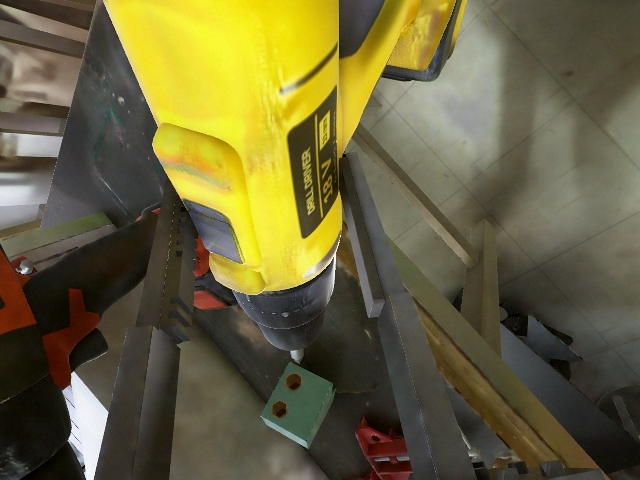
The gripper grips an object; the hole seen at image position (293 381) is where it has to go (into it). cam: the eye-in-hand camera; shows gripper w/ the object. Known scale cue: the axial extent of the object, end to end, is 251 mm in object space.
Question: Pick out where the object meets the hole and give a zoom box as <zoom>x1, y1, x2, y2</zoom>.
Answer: <zoom>250, 320, 350, 420</zoom>
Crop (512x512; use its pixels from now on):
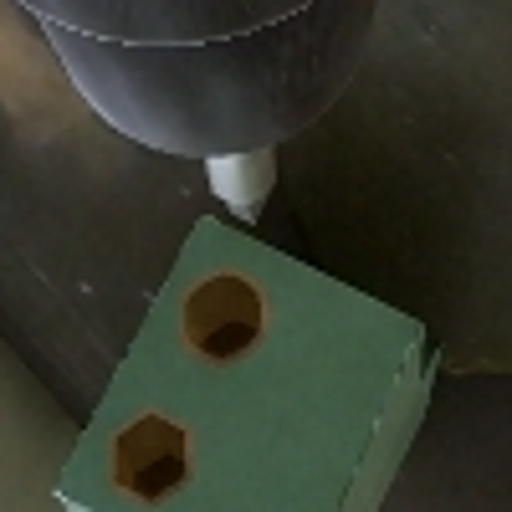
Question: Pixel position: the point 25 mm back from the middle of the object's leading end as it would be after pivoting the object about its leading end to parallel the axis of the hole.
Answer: (240, 156)
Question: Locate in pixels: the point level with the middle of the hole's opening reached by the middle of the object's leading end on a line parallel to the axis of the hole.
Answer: (271, 331)
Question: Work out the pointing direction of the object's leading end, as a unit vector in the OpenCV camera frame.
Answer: [0.02, 0.63, 0.78]
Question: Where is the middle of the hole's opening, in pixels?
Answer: (223, 315)
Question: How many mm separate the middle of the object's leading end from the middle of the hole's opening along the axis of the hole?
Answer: Unclear at this size: probably 39 to 74 mm. A closer look would help.
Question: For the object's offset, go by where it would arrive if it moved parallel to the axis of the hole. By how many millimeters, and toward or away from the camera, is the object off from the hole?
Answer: 5 mm toward the camera.
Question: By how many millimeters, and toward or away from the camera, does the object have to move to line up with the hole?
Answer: 5 mm away from the camera.
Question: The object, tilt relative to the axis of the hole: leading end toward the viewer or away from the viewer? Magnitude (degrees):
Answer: 0°
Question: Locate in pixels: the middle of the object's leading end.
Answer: (251, 218)
